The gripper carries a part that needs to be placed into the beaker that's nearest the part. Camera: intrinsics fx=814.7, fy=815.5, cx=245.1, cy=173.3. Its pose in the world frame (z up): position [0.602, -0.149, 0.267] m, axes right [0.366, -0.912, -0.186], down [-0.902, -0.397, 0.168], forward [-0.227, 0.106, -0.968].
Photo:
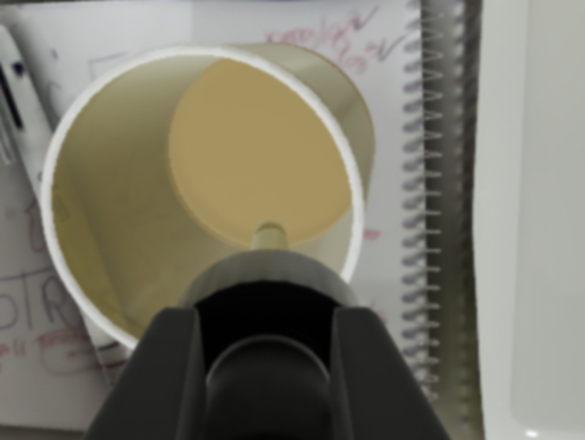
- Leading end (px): (270, 233)
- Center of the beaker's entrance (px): (195, 212)
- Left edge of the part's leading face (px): (255, 233)
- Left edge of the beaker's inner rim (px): (48, 206)
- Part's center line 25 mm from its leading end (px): (269, 267)
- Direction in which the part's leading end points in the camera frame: [0.03, -0.14, 0.99]
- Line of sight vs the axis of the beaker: 19 degrees
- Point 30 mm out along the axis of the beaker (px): (150, 251)
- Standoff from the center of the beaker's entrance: 8 mm
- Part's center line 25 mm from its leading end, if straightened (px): (245, 271)
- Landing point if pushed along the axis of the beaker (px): (276, 223)

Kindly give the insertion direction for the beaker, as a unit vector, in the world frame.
[0.00, 0.00, -1.00]

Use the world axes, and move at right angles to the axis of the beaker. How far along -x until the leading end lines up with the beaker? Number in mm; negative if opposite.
5

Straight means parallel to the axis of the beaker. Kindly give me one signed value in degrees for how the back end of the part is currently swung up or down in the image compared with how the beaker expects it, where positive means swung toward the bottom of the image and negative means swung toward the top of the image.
-2°

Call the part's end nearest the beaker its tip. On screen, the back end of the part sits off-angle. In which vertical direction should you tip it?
Down

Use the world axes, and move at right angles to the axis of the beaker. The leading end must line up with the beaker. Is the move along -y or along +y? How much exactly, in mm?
16 mm +y

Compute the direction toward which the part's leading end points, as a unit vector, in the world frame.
[-0.09, 0.13, -0.99]

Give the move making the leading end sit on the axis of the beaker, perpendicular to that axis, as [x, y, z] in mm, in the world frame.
[-4.6, 15.9, 0.0]

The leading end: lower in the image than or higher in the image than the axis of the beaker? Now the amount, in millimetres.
2 mm lower

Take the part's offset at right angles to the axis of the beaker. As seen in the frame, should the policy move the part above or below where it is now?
Above

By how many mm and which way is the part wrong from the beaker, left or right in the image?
16 mm right
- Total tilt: 9 degrees
